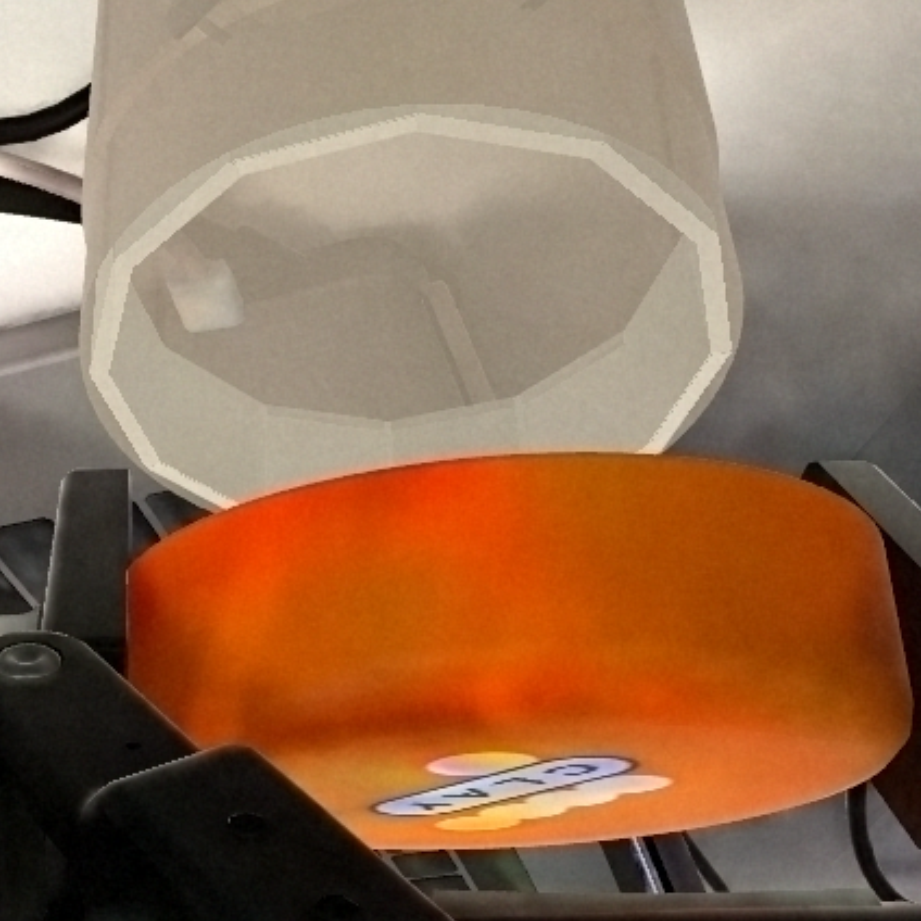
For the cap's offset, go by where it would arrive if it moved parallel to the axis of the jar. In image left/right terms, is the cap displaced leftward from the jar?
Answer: No
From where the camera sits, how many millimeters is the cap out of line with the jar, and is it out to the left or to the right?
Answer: 6 mm, to the right
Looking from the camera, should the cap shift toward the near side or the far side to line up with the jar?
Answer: Near side
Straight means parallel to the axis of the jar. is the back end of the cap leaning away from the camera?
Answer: yes
